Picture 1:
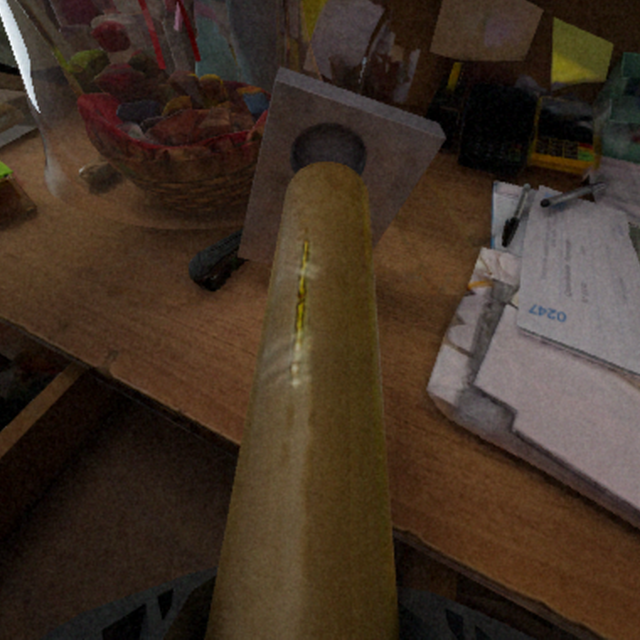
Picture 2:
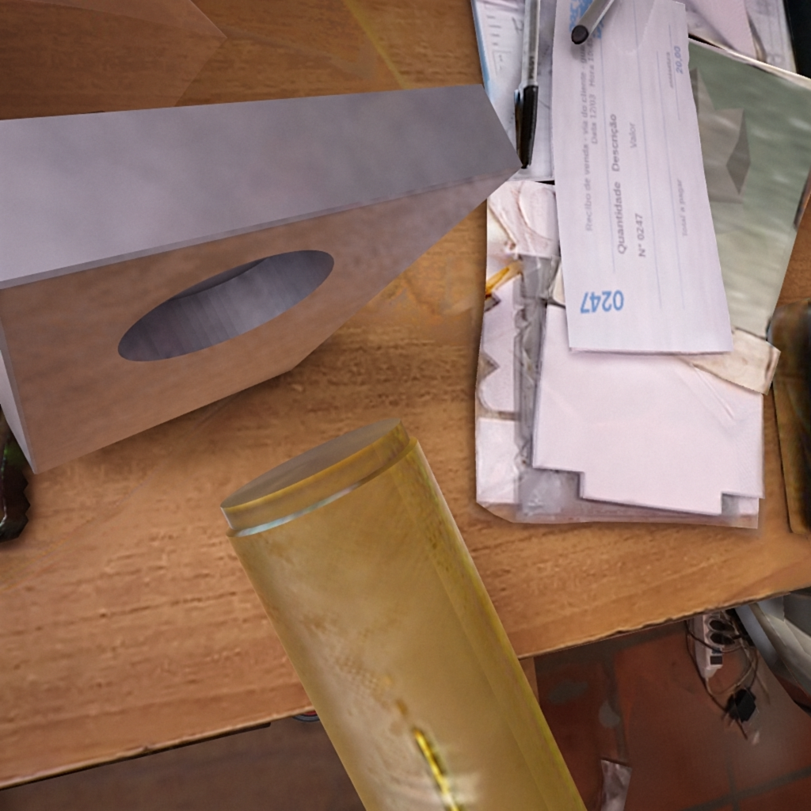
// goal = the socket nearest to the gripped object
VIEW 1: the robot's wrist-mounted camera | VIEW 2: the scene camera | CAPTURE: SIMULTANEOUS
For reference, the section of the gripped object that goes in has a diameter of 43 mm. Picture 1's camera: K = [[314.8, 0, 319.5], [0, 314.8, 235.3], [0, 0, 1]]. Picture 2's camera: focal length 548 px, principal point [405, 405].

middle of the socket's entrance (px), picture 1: [328, 159]
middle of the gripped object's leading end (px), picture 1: [327, 193]
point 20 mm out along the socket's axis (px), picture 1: [327, 178]
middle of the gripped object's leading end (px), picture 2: [312, 459]
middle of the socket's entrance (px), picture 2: [233, 309]
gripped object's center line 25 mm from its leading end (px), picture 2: [363, 564]
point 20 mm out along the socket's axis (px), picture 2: [277, 395]
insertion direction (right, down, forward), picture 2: [-0.46, -0.89, -0.02]
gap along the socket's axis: 35.2 mm
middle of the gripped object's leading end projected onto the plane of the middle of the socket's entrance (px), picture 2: [234, 308]
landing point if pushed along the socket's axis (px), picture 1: [328, 158]

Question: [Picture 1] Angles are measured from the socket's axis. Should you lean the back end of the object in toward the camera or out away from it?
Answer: toward

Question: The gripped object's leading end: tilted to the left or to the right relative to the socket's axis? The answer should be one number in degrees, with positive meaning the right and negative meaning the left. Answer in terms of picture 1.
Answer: 1

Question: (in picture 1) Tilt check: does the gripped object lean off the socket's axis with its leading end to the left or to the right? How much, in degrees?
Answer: 1° right

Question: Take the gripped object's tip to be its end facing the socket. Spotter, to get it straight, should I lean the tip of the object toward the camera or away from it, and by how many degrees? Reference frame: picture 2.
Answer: Away from the camera, 6°

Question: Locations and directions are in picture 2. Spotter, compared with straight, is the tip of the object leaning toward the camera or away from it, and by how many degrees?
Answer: Toward the camera, 6°
